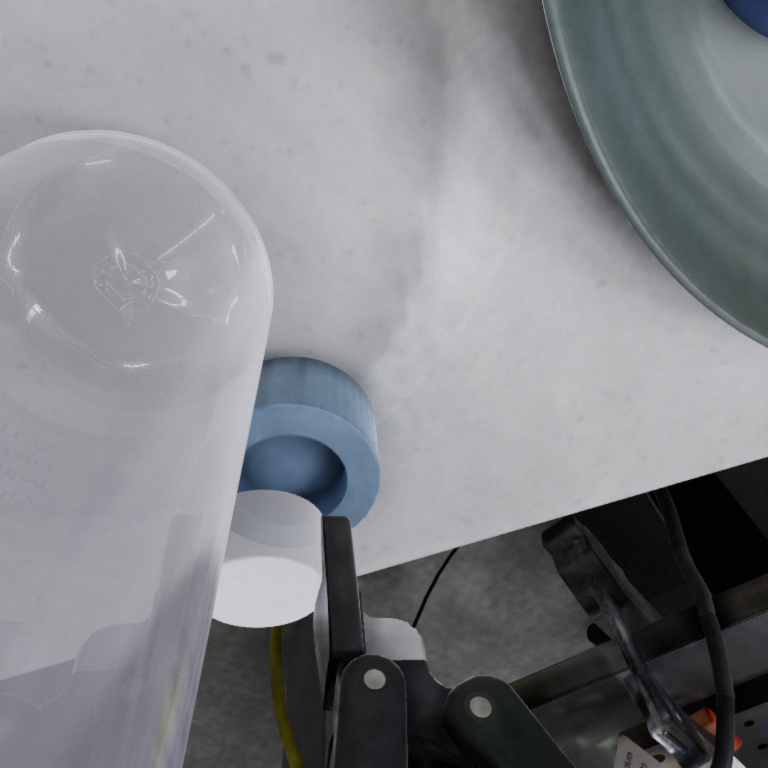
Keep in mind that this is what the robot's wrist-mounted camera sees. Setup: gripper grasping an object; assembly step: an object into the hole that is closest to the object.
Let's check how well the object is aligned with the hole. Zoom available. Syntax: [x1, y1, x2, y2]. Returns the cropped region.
[70, 400, 350, 680]
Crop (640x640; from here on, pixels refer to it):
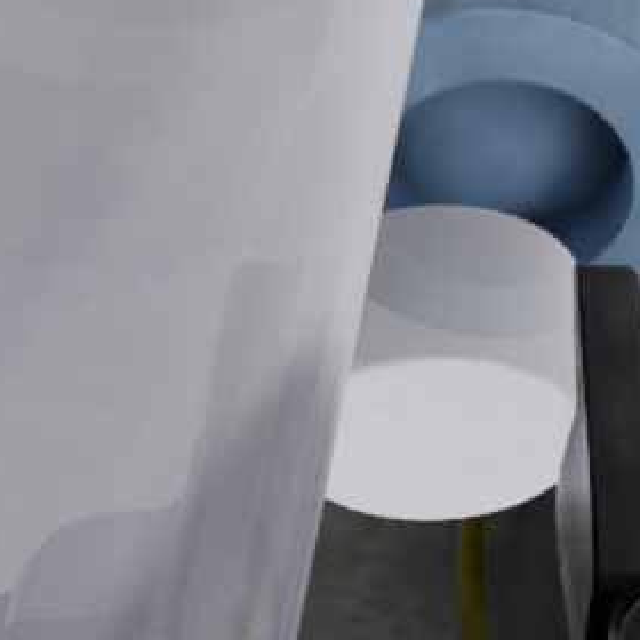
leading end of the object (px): (442, 294)
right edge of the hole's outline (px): (633, 199)
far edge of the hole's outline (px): (491, 286)
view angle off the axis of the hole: 38°
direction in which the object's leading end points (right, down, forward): [-0.10, -0.67, 0.73]
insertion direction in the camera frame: [-0.06, -0.50, 0.86]
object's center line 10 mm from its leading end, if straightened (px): (432, 363)
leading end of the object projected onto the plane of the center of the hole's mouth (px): (457, 181)

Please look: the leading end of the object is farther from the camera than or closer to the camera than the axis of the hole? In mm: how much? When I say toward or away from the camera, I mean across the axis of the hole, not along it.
0.2 mm closer

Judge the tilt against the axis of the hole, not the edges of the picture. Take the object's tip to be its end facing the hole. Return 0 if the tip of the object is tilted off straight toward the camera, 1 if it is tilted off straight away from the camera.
0

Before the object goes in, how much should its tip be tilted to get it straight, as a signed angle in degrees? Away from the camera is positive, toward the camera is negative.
+12°
